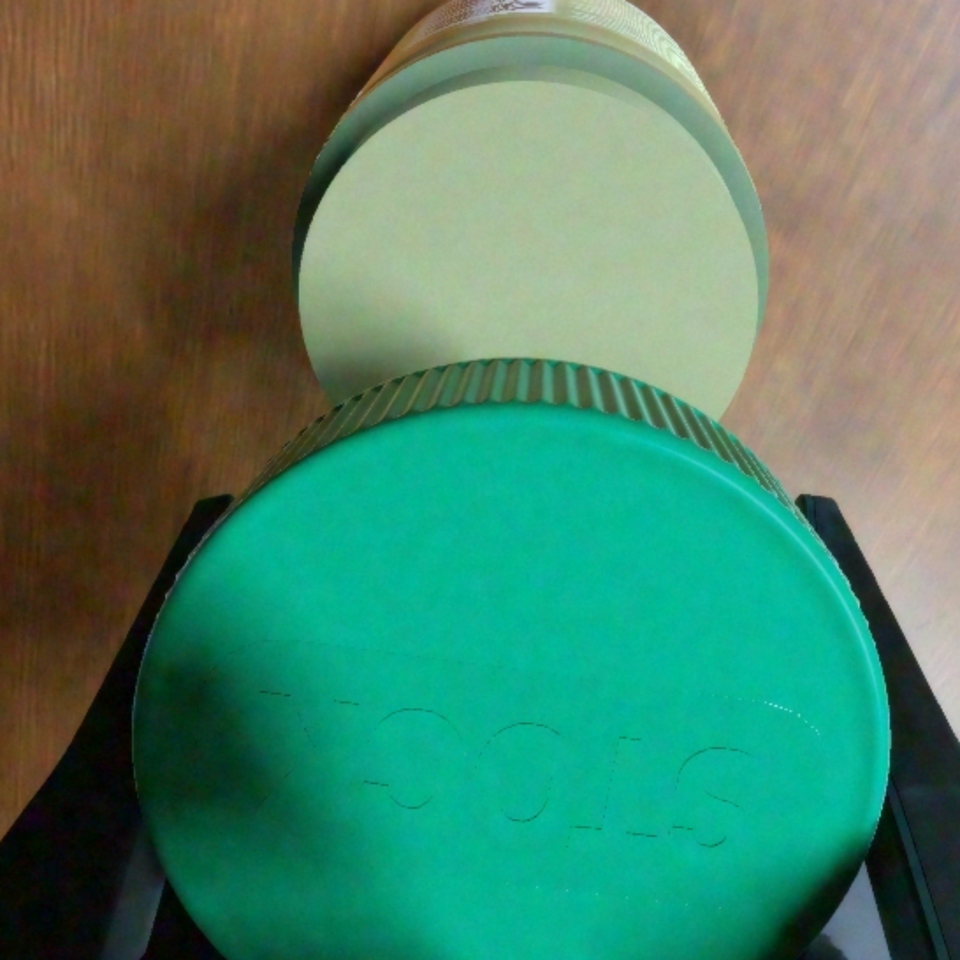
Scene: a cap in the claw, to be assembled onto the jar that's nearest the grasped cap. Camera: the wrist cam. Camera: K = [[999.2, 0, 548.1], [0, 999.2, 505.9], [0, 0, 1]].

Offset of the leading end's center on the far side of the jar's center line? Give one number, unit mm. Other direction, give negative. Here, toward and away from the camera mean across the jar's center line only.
20.5
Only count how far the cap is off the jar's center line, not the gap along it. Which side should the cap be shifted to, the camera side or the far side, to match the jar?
The camera side, 20.5 mm.
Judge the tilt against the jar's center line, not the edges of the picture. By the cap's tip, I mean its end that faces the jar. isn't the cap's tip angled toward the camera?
no
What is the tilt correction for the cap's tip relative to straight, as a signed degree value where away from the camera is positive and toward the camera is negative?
-17°
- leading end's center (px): [516, 675]
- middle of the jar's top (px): [528, 324]
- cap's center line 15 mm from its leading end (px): [514, 751]
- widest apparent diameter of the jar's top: 463 px
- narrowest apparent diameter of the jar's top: 431 px
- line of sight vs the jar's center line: 24°
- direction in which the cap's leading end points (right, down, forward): [-0.01, -0.30, 0.95]
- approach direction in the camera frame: [0.01, -0.56, 0.83]
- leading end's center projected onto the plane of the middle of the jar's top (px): [528, 458]
